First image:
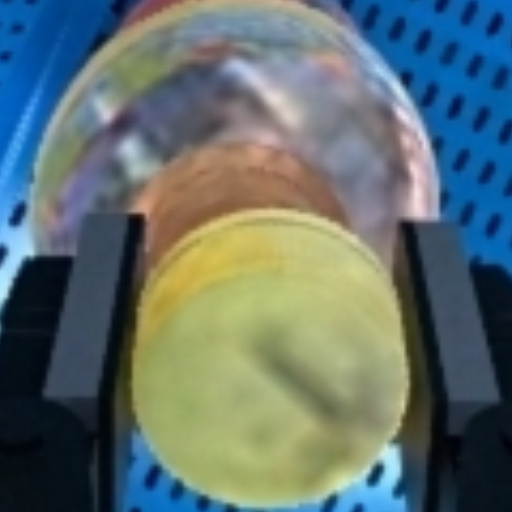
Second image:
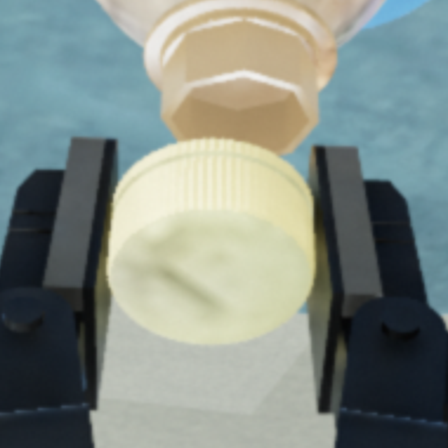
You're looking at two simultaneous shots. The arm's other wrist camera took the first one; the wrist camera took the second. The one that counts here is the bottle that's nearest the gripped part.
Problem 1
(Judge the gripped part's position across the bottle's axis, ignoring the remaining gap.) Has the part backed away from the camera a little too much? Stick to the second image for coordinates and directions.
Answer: No
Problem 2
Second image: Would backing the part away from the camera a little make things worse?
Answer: No
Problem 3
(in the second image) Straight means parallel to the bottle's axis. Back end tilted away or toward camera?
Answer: toward
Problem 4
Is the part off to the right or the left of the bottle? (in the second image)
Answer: It's off to the left.
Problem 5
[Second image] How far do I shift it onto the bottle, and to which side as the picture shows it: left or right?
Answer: 4.1 mm to the right
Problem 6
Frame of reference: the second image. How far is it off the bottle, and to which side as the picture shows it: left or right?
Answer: 4.1 mm to the left
